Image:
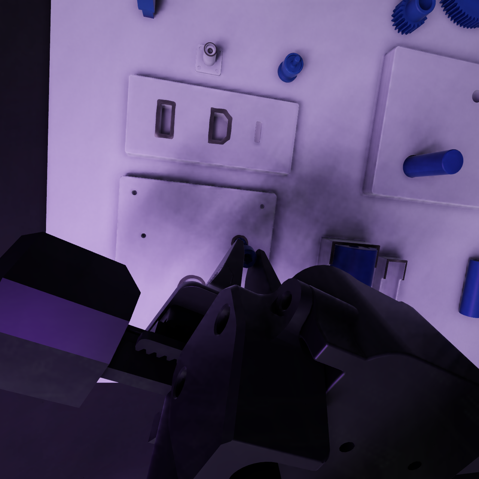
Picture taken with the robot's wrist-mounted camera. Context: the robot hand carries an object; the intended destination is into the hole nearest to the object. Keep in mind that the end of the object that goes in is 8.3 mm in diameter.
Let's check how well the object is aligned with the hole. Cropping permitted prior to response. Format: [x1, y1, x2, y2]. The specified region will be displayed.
[200, 190, 300, 290]
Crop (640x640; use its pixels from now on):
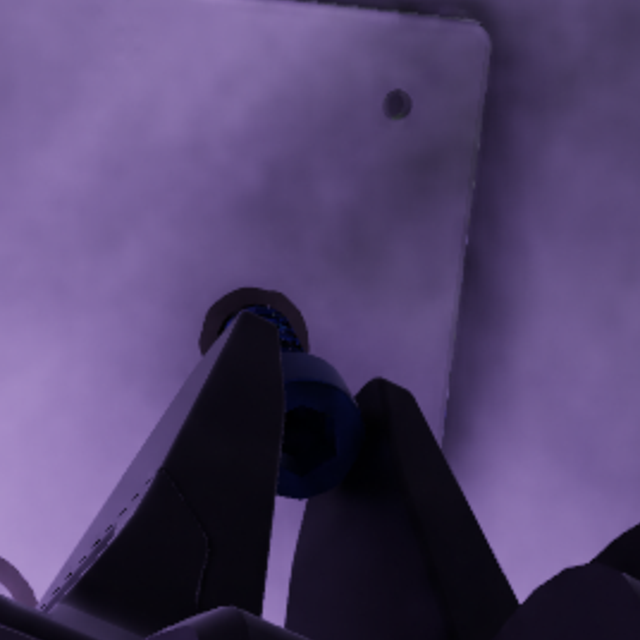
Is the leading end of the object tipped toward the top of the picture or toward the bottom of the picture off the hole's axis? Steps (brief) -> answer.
Leading end at x=256, y=338
20 mm back along its center line: x=283, y=406
If it were straight, that would be at x=288, y=370
The difference has a component of 35.8 px toward the bottom of the picture
At about 9.81 px/mm, that's 35.8 / 9.81 = 3.6 mm
Its back end leans asin(3.6 / 20) = 10° that way, so its leading end points toward the top of the picture
Answer: Up
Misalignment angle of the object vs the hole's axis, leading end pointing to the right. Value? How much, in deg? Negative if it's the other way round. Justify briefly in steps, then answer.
Leading end at x=256, y=338
20 mm back along its center line: x=283, y=406
If it were straight, that would be at x=288, y=370
The difference has a component of 4.1 px to the left
At about 9.79 px/mm, that's 4.1 / 9.79 = 0.4 mm
Its back end leans asin(0.4 / 20) = 1° that way, so its leading end points to the right
Answer: 1
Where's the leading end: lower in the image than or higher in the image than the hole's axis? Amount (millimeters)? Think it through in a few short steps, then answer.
Leading end at x=256, y=338, hole at x=254, y=341
Gap along the axis ≈ 10.0 mm
Pushed straight in, it lands at x=242, y=325
Its miss has a component of 16.9 px toward the top of the picture
Scale that way ≈ 8.53 px/mm
Offset = 16.9 / 8.53 = 2.0 mm
Answer: Higher, 2.0 mm
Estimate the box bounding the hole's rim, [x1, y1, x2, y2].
[216, 303, 291, 378]
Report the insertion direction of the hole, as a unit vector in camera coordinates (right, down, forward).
[-0.16, -0.15, 0.98]
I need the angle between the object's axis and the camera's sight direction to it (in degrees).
21°
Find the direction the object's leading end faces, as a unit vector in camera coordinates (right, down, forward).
[-0.13, -0.33, 0.94]
